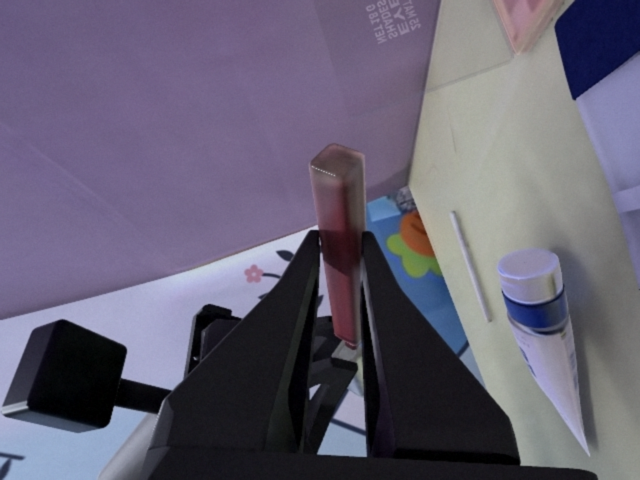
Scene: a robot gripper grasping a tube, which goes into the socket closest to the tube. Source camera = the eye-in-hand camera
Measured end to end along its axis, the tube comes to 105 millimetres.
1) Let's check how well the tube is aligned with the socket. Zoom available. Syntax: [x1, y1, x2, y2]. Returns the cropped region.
[300, 280, 400, 380]
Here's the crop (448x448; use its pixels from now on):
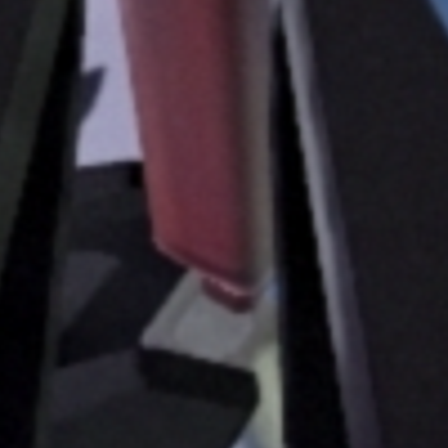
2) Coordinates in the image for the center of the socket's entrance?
(214, 327)
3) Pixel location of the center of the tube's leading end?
(237, 281)
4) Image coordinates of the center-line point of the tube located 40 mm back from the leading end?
(216, 63)
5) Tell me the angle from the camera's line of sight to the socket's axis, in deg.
25°
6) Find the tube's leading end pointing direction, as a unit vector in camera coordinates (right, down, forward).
[0.10, 0.65, 0.75]
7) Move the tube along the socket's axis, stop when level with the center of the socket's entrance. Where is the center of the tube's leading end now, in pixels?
(239, 287)
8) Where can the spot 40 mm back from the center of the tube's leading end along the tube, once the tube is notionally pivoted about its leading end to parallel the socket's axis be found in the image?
(160, 86)
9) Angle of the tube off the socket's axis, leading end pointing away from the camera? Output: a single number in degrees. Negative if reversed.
0
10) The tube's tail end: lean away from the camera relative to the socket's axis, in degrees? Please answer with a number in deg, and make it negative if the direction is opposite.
0
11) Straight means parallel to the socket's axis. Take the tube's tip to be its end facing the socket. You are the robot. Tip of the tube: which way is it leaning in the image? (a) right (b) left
b
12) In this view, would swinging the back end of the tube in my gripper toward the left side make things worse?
No
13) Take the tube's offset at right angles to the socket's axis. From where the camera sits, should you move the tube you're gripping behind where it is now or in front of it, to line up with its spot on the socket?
In front
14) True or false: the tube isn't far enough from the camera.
False
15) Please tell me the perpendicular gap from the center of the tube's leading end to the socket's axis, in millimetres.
5 mm
